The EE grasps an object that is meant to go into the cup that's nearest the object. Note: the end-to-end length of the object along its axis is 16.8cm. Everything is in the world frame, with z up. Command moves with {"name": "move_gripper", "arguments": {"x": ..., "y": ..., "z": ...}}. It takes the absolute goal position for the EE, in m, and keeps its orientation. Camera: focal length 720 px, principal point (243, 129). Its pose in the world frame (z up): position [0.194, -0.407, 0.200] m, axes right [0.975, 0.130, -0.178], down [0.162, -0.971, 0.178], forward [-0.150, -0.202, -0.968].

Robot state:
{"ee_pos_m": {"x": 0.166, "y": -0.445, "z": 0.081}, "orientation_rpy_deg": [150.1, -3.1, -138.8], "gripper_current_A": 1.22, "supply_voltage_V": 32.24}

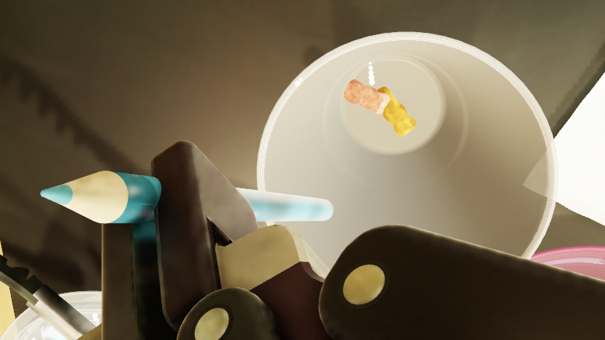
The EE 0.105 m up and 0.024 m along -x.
{"name": "move_gripper", "arguments": {"x": 0.142, "y": -0.445, "z": 0.186}}
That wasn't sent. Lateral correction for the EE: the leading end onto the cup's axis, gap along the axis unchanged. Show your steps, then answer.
Now at {"x": 0.166, "y": -0.445, "z": 0.081}
Move by {"x": 0.024, "y": 0.014, "z": 0.000}
x: 0.166 + 0.024 = 0.190
y: -0.445 + 0.014 = -0.431
z: 0.081 + 0.000 = 0.081
=> {"name": "move_gripper", "arguments": {"x": 0.190, "y": -0.431, "z": 0.081}}
